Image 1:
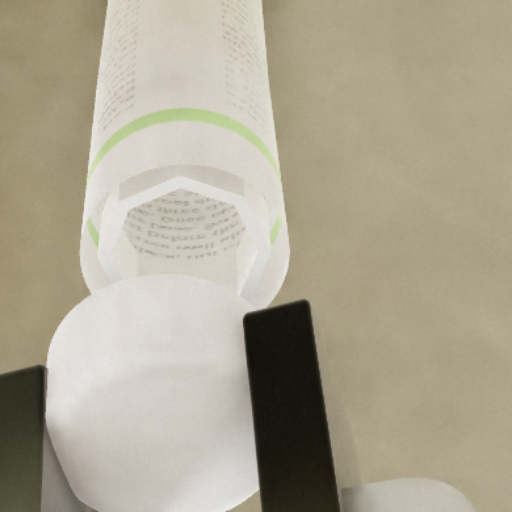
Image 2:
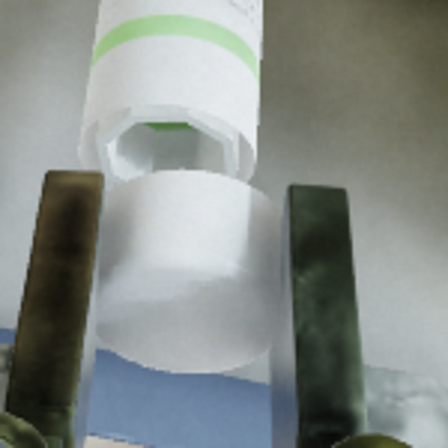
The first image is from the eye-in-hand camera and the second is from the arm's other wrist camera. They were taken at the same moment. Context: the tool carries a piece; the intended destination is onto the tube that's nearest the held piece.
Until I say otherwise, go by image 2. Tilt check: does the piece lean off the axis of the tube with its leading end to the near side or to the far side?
far side

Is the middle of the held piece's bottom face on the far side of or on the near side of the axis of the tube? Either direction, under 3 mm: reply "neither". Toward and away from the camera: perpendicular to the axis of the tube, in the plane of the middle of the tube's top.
near side

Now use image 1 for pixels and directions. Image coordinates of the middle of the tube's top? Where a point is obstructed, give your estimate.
(184, 255)

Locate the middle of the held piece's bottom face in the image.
(162, 364)

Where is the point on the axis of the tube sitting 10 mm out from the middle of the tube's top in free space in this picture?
(183, 298)

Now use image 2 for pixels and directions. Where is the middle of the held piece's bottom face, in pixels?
(190, 232)

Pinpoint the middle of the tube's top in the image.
(166, 158)

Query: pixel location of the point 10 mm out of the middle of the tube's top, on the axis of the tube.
(162, 219)

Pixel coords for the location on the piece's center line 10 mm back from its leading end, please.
(185, 296)

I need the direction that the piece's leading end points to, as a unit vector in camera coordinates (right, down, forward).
[0.08, -0.74, 0.67]

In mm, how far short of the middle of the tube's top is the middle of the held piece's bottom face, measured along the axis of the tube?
15.0 mm

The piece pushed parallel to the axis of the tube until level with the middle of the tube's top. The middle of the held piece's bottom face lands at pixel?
(196, 139)

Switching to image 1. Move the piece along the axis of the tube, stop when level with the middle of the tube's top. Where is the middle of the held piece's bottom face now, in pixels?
(165, 296)

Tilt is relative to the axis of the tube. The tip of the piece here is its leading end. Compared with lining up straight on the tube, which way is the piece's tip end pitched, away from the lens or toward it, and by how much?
Toward the lens, 5°

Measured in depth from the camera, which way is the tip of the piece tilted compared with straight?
Toward the camera

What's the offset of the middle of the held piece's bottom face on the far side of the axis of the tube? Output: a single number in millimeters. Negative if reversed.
5.5

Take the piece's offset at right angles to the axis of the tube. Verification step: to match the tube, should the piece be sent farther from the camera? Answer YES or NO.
NO

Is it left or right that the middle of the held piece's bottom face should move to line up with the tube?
right
